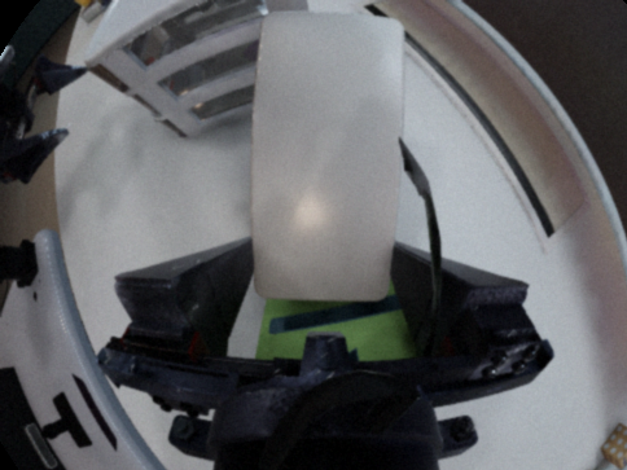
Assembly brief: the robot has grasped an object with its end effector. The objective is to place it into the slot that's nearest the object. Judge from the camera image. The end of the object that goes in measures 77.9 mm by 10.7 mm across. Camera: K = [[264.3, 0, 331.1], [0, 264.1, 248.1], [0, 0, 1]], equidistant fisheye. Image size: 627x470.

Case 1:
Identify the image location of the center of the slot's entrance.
(344,313)
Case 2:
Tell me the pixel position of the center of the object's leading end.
(321,298)
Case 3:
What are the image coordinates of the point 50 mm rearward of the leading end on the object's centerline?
(324,213)
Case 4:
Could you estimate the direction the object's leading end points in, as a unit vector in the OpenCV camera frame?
[-0.04, 0.95, 0.29]
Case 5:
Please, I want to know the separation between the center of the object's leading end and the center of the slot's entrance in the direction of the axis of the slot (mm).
16.1 mm
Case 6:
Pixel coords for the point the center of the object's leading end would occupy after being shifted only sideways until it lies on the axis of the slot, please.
(339,293)
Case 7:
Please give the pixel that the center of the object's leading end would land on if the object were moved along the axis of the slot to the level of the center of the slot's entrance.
(327,317)
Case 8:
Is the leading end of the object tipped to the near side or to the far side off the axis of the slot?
Near side
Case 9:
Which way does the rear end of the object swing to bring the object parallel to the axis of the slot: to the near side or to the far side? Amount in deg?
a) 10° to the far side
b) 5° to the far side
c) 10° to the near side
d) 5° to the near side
c
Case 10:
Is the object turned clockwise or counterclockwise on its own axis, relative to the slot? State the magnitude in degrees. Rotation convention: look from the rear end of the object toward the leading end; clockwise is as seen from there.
Clockwise, 1°
